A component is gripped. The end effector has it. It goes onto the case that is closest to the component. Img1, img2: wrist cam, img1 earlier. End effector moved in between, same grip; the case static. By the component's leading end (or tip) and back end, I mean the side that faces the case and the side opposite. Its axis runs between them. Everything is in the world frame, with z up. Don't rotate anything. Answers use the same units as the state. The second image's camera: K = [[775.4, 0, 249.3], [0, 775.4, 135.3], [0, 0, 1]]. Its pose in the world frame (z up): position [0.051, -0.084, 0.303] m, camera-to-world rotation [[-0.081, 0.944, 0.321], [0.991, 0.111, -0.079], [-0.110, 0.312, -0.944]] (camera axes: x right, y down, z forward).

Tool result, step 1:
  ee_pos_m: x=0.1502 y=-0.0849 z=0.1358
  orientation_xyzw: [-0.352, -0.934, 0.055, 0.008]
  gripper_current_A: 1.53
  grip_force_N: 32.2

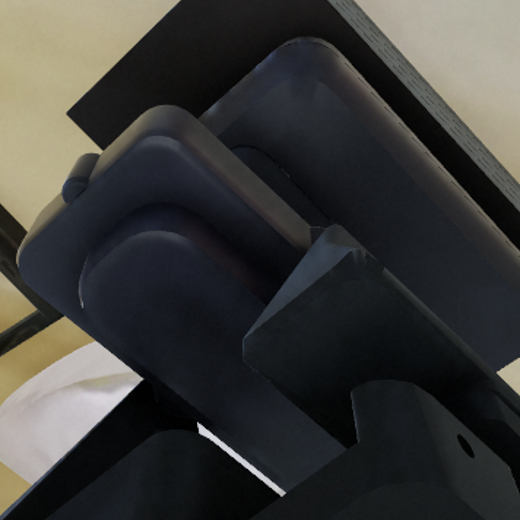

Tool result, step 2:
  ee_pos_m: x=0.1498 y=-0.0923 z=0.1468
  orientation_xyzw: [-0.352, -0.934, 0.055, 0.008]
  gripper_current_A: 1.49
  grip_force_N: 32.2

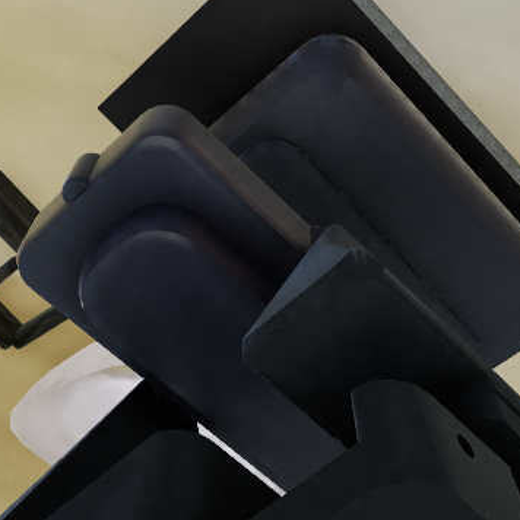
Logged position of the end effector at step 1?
x=0.1502 y=-0.0849 z=0.1358

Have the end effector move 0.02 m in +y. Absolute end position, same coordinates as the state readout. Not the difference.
x=0.1498 y=-0.0723 z=0.1468
